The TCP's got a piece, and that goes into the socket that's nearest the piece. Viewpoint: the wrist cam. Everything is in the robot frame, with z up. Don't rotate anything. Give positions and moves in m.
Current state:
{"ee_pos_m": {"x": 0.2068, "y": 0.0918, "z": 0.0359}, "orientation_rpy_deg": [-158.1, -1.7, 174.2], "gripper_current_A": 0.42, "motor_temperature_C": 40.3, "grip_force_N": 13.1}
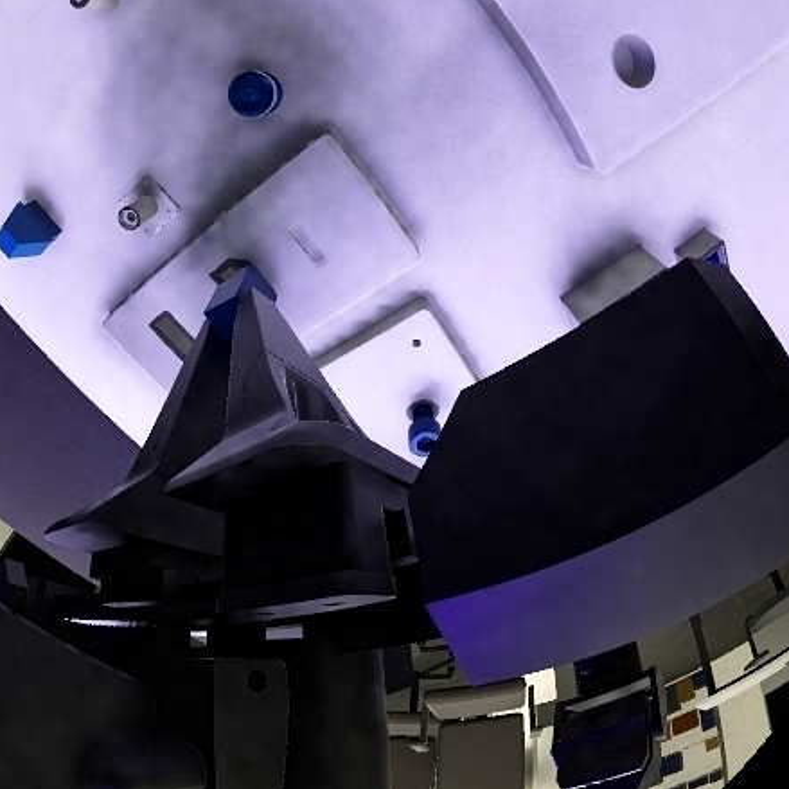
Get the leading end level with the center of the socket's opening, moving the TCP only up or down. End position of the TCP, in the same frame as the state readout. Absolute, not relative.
{"x": 0.2068, "y": 0.0918, "z": 0.0330}
